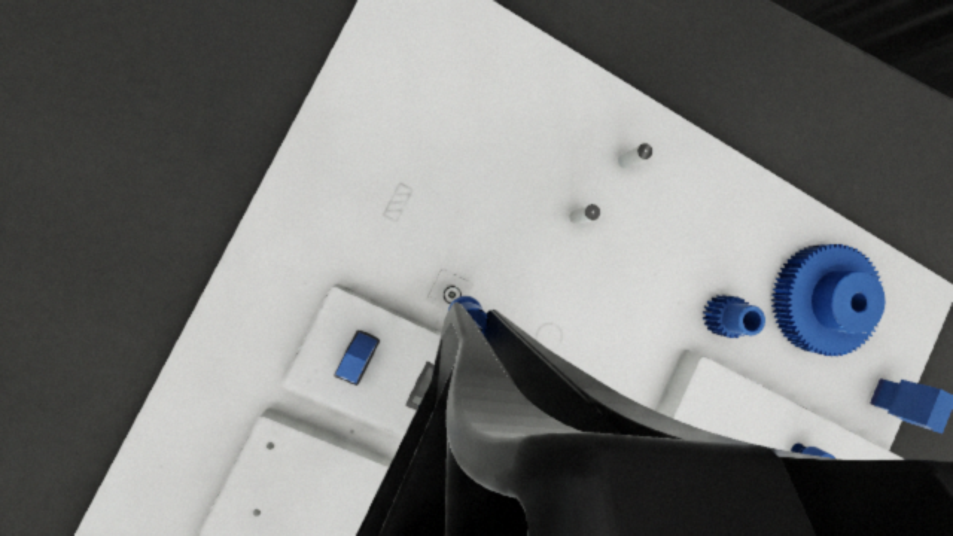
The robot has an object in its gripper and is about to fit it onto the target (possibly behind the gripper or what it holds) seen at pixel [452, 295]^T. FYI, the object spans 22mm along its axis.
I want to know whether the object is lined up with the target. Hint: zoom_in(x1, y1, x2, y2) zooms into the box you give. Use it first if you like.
zoom_in(380, 230, 530, 380)
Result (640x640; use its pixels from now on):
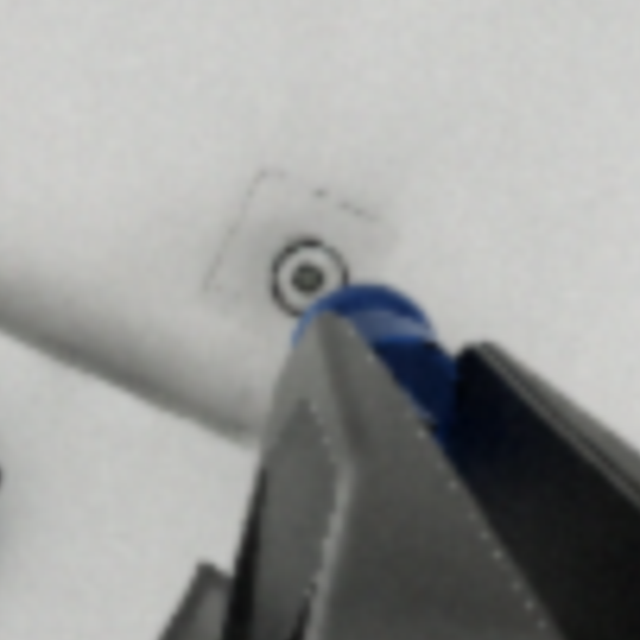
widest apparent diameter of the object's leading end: 148 px
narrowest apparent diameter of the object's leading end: 135 px
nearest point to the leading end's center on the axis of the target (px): [322, 295]
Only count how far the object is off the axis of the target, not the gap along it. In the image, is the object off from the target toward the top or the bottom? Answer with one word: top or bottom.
bottom
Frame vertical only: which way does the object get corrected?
Toward the top
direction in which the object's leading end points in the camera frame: [-0.25, -0.22, 0.94]
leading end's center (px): [360, 351]
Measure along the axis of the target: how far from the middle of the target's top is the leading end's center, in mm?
Hard to tell from nearly end-on: about 10 to 28 mm. A look from the side would help.
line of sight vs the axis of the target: 7 degrees
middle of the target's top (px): [309, 280]
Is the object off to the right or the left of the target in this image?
The right
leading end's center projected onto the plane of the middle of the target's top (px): [344, 331]
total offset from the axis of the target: 6.6 mm
